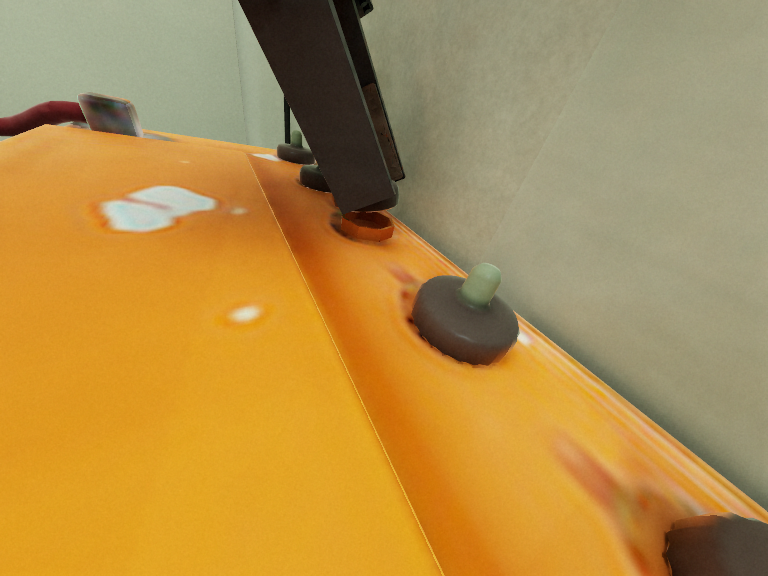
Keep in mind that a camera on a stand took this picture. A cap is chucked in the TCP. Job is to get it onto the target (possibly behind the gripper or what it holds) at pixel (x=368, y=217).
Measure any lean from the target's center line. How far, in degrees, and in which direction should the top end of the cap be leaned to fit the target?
13° to the right
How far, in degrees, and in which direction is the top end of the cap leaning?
13° to the left
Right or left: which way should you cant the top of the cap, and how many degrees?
Right, 13 degrees
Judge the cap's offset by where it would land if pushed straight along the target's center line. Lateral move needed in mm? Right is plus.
2.5 mm
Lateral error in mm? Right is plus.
-2.5 mm
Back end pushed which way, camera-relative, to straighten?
Toward the camera.
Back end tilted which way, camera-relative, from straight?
Away from the camera.
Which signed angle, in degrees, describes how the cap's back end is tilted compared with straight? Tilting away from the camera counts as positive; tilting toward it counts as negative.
+2°
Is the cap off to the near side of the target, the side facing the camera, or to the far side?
far
